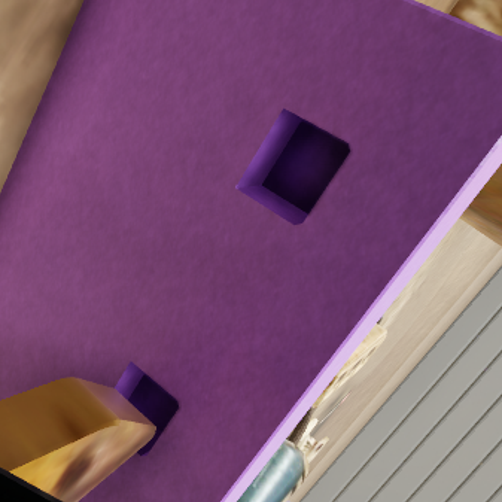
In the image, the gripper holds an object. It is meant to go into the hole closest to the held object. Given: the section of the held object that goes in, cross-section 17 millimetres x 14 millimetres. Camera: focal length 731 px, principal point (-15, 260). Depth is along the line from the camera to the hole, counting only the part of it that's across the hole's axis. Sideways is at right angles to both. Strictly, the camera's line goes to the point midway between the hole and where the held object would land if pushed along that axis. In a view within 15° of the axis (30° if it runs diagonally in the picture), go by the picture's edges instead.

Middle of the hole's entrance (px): (137, 410)
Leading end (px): (136, 412)
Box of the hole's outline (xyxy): [97, 360, 181, 459]
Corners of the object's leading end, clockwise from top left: (118, 387), (161, 426), (154, 437), (112, 398)
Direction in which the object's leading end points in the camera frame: [0.73, -0.13, 0.67]
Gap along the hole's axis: 0.0045 m
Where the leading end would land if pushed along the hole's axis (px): (146, 406)
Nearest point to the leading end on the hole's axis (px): (127, 415)
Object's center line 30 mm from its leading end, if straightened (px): (61, 451)
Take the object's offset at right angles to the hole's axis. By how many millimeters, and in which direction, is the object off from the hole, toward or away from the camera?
2.6 mm toward the camera
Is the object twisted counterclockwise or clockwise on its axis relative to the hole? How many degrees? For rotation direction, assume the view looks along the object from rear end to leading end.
Counterclockwise, 1°
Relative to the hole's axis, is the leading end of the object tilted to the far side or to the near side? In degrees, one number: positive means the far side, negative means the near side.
-5
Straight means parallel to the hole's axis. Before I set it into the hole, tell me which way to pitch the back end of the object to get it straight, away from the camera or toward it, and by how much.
Toward the camera by 5°
